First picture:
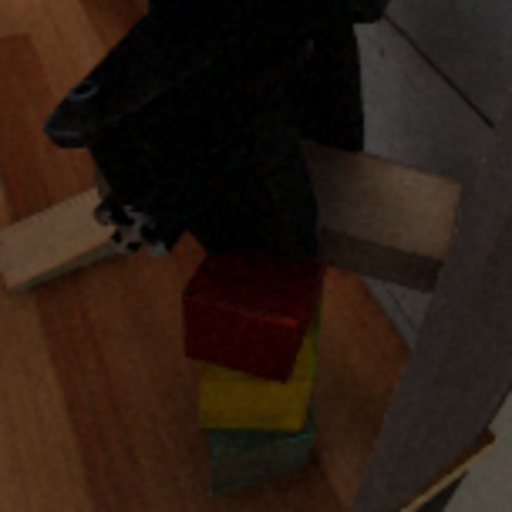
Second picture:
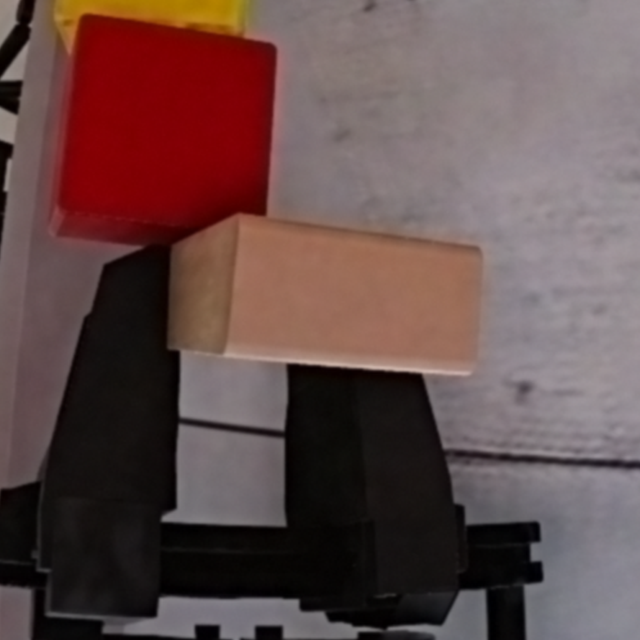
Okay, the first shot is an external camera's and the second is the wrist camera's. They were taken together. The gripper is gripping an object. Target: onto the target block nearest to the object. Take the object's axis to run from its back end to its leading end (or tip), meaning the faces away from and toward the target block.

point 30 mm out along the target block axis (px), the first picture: (271, 178)
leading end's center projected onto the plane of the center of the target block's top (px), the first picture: (288, 212)
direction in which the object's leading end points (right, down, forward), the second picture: [0.10, -0.98, 0.18]
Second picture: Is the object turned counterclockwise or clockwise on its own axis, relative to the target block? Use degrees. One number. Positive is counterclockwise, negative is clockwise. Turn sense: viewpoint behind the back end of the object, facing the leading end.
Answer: 0
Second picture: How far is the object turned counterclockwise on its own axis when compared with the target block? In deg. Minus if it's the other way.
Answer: 0
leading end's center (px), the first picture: (289, 207)
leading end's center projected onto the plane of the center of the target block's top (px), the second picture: (248, 248)
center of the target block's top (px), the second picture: (146, 236)
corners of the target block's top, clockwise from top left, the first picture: (235, 202), (335, 230), (297, 326), (179, 294)
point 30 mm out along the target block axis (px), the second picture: (128, 433)
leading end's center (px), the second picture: (247, 261)
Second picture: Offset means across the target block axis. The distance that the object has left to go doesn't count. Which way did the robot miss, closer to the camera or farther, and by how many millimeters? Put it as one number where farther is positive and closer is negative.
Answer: +3.7 mm
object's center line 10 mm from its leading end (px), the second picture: (241, 325)
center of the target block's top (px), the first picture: (264, 259)
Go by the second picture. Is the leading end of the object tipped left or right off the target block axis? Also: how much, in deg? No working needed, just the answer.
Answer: right, 1°
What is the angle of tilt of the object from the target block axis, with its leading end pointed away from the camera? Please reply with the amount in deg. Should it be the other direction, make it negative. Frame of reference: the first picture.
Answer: 1
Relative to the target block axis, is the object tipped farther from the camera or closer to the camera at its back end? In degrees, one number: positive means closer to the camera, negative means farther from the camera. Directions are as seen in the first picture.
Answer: 1
